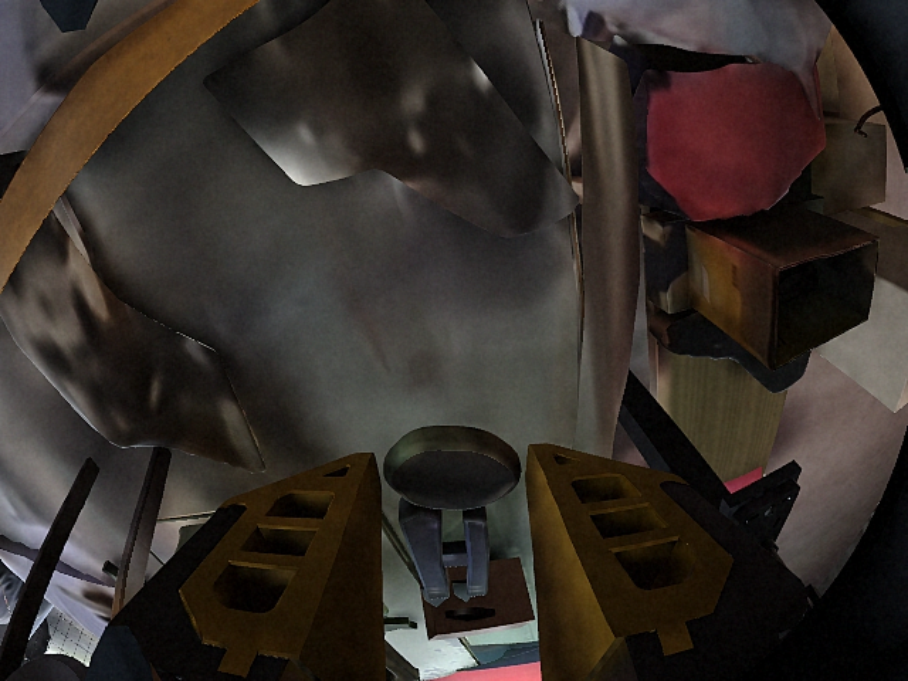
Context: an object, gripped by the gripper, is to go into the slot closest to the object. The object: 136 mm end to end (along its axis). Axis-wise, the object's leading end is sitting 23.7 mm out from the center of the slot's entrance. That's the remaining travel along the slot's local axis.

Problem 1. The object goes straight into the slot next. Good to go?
No. Swing the object's back end 15.5° right, pivoting on its leading end. Move the object 15.9 mm right. Then push it straight in.
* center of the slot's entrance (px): (470, 614)
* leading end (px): (451, 603)
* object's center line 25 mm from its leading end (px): (448, 589)
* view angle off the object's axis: 14.7°
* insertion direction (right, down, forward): [-0.23, 0.73, 0.64]
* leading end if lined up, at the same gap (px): (483, 604)
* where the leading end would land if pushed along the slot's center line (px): (441, 613)
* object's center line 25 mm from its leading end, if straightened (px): (464, 591)
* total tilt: 15.5°
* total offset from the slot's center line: 15.9 mm
